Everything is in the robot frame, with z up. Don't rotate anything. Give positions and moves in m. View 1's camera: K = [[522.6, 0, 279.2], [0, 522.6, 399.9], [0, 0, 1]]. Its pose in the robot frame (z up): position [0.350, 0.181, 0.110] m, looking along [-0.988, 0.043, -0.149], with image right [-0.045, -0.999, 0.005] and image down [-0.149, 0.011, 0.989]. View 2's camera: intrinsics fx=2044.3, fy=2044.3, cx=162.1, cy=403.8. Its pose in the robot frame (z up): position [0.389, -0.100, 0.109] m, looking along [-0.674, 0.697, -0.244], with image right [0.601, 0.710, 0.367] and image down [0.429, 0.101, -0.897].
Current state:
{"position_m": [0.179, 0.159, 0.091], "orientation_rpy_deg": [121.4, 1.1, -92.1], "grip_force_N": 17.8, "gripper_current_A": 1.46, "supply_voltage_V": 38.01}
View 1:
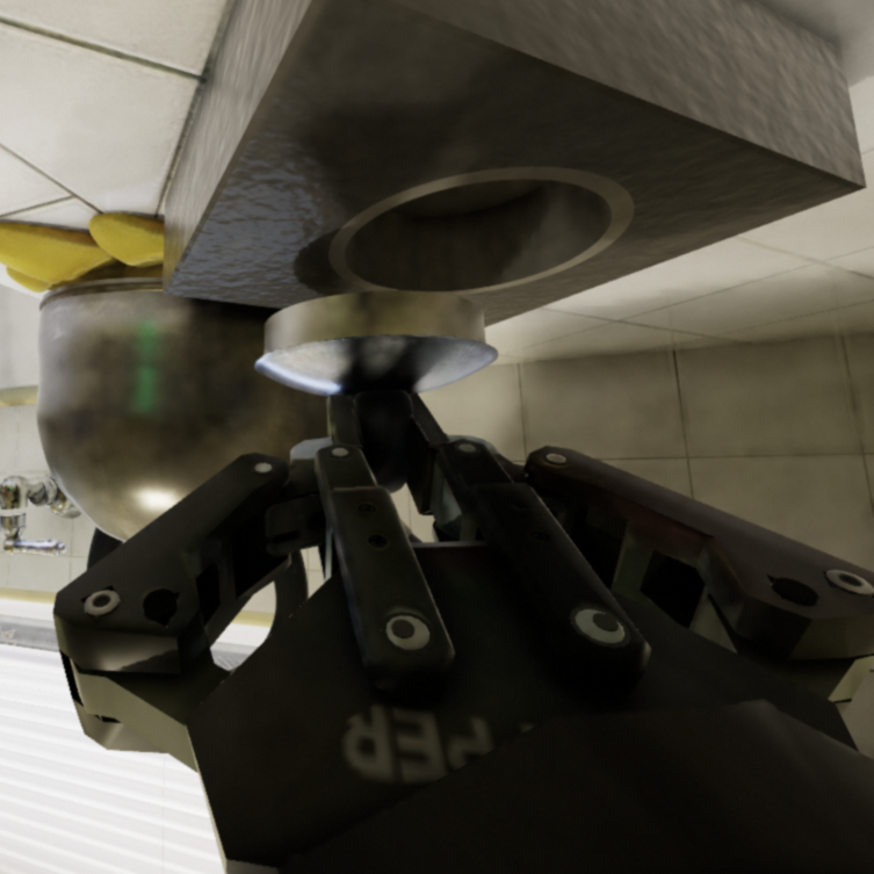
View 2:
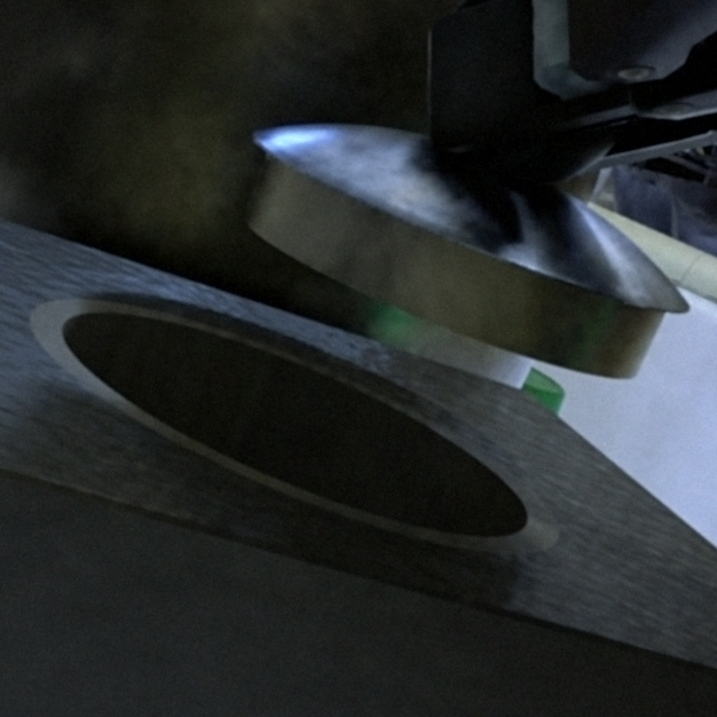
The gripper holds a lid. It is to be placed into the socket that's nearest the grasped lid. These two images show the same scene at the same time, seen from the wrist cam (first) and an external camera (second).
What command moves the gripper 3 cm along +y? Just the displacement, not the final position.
[0.000, 0.030, 0.000]
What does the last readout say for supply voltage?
38.01 V
